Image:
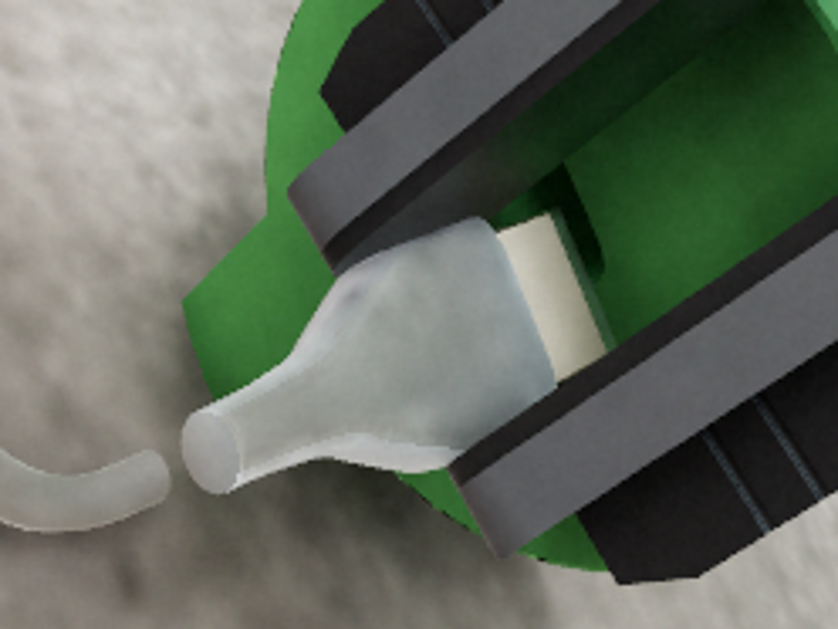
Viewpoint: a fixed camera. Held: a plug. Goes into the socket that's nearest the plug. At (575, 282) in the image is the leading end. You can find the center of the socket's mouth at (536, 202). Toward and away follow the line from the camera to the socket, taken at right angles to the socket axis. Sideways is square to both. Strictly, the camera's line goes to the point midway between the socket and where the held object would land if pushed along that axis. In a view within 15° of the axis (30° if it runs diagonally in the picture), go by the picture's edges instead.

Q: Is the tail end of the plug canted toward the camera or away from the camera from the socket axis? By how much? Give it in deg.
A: away, 2°
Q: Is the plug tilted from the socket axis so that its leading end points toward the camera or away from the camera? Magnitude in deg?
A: toward, 2°
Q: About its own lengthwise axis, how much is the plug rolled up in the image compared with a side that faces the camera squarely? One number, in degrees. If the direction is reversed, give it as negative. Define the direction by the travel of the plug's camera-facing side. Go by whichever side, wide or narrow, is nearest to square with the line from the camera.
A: -3
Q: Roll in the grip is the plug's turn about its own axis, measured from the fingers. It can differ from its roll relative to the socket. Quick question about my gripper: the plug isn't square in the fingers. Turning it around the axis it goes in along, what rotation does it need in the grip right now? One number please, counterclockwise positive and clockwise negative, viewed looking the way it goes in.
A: 14°
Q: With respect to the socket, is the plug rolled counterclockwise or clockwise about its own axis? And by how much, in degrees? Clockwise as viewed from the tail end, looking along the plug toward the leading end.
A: clockwise, 1°
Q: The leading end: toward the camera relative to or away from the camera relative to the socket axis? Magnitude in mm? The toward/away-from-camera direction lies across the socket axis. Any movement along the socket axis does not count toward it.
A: toward, 2.0 mm
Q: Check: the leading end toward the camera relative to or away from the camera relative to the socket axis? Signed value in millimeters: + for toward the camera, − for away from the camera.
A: 2.0
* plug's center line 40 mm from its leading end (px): (253, 431)
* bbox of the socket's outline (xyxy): [473, 106, 603, 300]
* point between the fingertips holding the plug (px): (512, 297)
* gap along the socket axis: 2.1 mm
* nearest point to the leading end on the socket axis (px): (523, 207)
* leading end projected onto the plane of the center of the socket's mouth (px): (587, 276)
